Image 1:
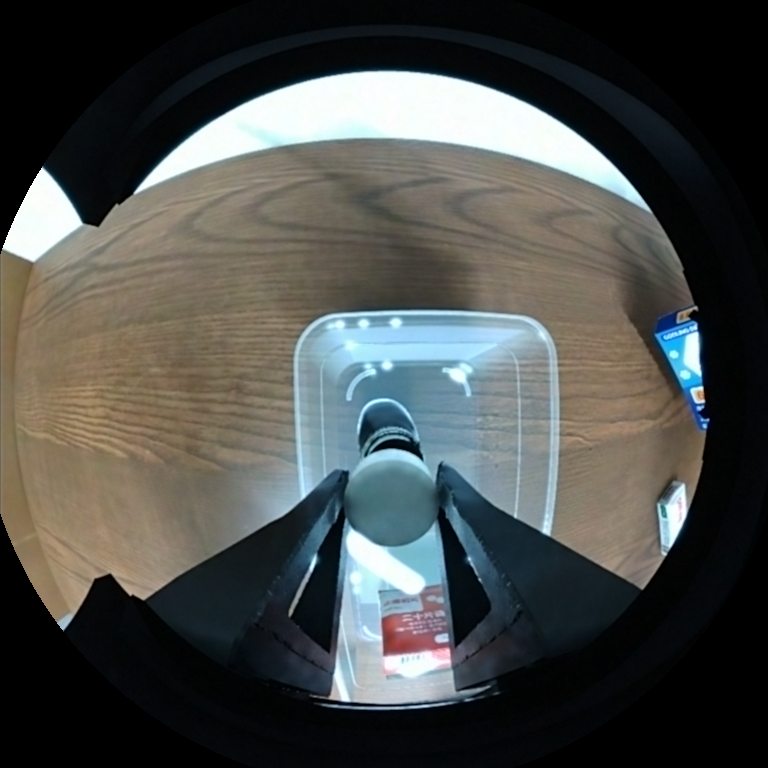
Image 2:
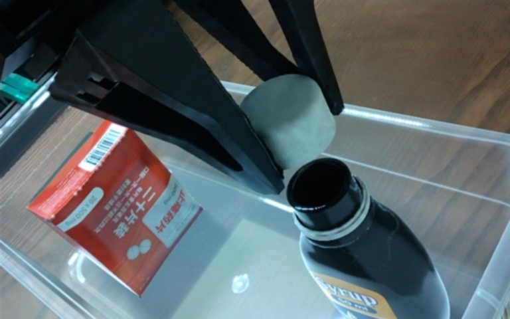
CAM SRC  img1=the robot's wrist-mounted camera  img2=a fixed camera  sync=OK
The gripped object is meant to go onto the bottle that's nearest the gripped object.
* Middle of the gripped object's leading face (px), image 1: [391, 490]
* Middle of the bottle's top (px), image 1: [395, 467]
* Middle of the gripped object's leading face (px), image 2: [293, 137]
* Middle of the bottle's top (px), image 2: [317, 183]
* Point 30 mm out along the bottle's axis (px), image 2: [282, 127]
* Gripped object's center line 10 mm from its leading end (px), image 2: [282, 115]
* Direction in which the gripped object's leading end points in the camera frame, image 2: [0.39, 0.67, 0.63]
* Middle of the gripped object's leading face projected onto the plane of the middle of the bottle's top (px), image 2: [315, 174]
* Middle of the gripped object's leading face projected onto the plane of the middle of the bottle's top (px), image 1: [387, 474]
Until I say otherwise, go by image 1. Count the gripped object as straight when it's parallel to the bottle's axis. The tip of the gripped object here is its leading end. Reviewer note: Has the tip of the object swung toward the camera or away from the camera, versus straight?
The tip has swung 2° away from the camera.
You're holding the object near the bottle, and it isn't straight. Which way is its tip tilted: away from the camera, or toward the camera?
away
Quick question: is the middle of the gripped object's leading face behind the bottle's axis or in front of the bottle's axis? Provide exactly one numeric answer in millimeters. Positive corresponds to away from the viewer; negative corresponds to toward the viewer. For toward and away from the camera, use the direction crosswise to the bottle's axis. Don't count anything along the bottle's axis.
2.1
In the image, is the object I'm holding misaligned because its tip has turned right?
Yes
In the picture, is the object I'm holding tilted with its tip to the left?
No
